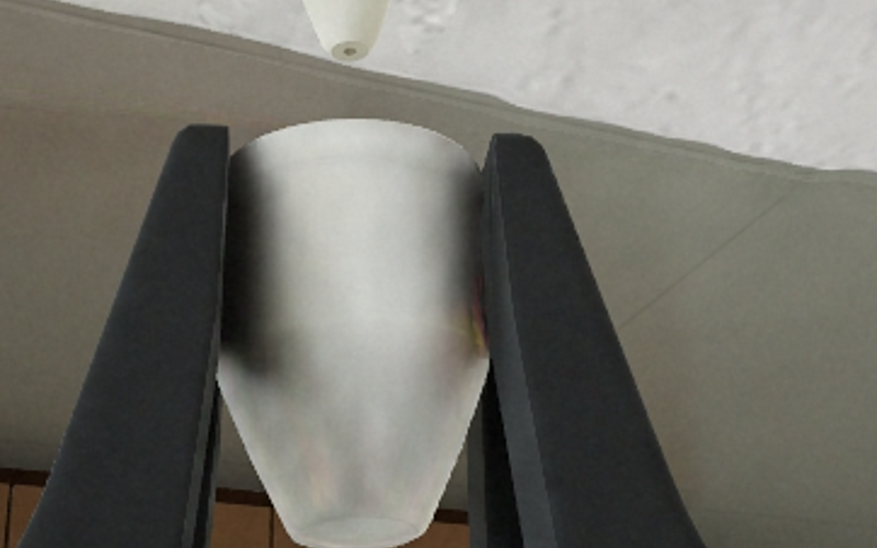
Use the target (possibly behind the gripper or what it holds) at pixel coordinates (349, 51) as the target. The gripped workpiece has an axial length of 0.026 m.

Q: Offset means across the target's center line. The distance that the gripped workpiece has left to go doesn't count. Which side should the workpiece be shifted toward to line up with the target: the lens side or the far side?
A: the lens side
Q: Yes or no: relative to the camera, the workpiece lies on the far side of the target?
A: Yes
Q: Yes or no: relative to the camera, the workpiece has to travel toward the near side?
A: Yes
